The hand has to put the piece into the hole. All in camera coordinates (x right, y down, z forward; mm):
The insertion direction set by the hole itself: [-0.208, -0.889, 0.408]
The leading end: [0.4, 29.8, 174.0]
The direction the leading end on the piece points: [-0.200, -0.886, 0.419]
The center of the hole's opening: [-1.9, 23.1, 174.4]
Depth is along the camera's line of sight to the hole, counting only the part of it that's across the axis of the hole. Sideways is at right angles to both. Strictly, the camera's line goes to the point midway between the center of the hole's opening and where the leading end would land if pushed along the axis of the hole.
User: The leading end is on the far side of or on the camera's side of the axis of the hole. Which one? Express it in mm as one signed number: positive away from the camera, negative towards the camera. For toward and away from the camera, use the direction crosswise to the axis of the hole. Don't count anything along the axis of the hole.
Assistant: 2.6

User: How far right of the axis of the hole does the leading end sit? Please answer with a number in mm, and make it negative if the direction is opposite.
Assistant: 0.7

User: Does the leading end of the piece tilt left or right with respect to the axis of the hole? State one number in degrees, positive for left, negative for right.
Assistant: 0

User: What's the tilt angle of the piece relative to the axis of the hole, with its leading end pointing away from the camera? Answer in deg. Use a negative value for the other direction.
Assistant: 1
